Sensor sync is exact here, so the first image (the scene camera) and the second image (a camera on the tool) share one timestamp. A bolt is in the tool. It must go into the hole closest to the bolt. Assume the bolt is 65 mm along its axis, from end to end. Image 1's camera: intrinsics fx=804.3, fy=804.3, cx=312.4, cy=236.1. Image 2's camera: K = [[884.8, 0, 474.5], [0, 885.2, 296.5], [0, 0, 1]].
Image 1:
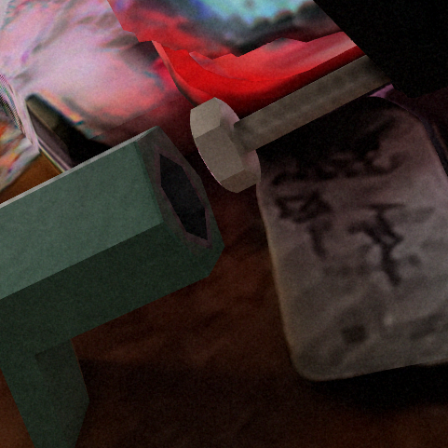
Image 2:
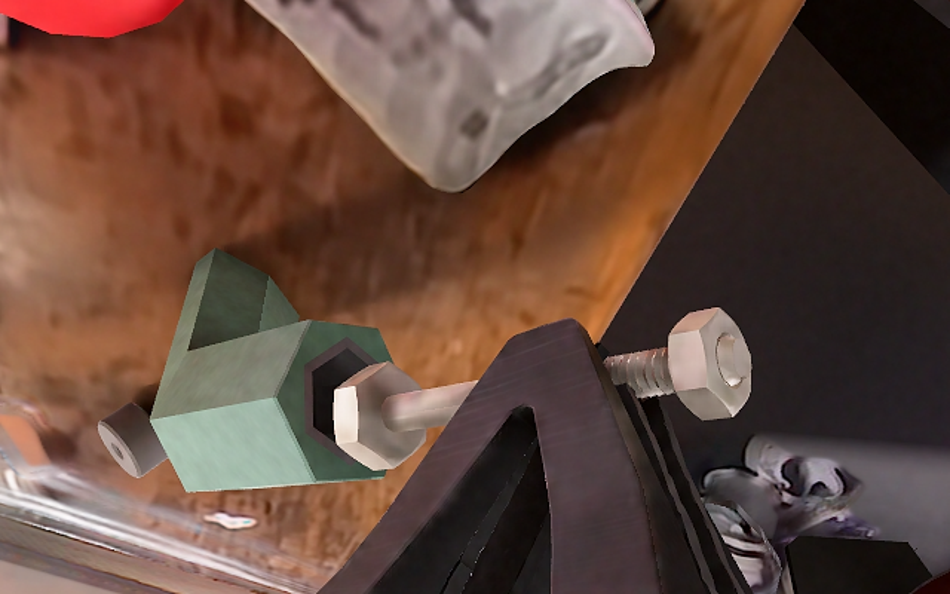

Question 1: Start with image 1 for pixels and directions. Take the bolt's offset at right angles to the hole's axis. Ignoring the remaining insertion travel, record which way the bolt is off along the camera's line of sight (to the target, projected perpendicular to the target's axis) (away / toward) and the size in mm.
Toward, 2.2 mm
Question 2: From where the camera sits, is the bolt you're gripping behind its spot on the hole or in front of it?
In front
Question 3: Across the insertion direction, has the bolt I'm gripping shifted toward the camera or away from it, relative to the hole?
It has shifted toward the camera.
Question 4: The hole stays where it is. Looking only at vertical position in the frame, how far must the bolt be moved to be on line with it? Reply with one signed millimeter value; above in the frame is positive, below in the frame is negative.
-5.0 mm
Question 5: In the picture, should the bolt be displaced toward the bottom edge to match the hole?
Yes
